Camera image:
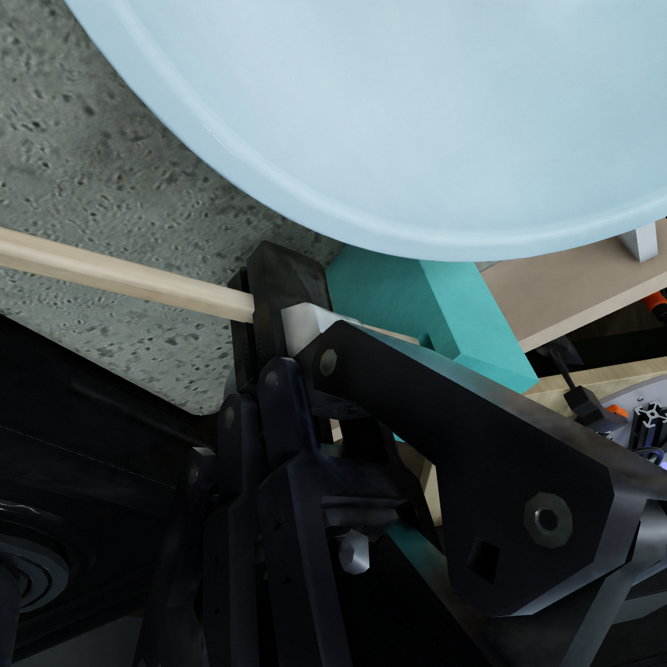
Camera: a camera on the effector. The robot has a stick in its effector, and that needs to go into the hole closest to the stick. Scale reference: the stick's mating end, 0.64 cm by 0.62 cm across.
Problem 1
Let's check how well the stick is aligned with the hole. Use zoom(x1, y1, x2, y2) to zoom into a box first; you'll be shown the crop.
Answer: zoom(370, 300, 470, 400)
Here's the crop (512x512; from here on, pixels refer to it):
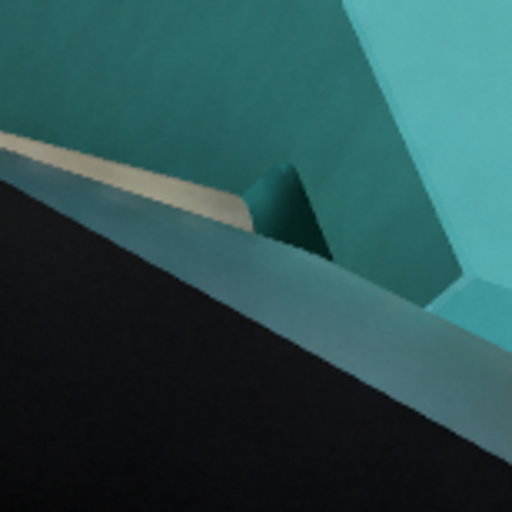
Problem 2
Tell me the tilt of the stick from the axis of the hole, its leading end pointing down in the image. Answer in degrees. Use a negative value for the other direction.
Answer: -3
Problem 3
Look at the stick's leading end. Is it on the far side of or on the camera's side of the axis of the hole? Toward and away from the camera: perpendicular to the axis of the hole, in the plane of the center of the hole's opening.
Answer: Far side
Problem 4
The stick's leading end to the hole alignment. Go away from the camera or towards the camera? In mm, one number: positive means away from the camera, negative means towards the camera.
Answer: -2
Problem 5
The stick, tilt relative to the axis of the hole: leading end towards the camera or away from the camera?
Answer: Away
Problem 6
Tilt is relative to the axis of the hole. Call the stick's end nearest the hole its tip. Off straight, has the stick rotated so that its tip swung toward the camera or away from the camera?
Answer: Away from the camera
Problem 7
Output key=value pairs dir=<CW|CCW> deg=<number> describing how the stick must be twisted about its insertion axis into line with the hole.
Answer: dir=CCW deg=6
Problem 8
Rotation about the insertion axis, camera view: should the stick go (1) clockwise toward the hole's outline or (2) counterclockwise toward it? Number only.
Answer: 2
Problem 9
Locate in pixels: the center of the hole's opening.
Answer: (259,263)
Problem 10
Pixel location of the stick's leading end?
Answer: (225,256)
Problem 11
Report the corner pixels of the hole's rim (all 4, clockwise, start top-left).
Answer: (184,249), (289,150), (341,278), (230,376)
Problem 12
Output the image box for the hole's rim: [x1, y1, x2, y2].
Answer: [184, 150, 341, 376]
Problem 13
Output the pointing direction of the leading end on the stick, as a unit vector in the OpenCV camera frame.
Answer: [0.76, 0.19, 0.62]
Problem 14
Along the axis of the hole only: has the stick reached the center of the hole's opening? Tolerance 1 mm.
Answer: Yes
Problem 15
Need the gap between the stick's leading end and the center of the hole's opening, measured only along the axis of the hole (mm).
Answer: 1 mm
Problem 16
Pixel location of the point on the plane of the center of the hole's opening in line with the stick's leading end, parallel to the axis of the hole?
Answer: (234,259)
